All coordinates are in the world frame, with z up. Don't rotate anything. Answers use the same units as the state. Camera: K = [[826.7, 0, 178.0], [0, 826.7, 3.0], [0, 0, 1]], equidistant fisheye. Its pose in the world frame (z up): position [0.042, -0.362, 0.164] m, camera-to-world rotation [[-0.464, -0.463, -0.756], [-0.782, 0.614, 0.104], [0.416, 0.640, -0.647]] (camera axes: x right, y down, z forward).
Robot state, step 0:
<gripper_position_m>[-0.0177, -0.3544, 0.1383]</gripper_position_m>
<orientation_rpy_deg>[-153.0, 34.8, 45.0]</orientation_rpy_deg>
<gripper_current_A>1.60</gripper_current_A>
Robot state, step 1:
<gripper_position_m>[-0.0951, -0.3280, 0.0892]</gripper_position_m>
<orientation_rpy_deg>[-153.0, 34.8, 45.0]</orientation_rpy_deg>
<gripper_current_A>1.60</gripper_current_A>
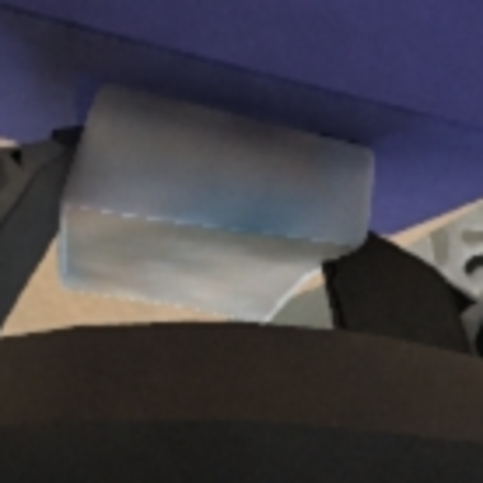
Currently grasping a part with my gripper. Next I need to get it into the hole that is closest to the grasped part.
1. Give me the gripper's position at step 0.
[-0.0177, -0.3544, 0.1383]
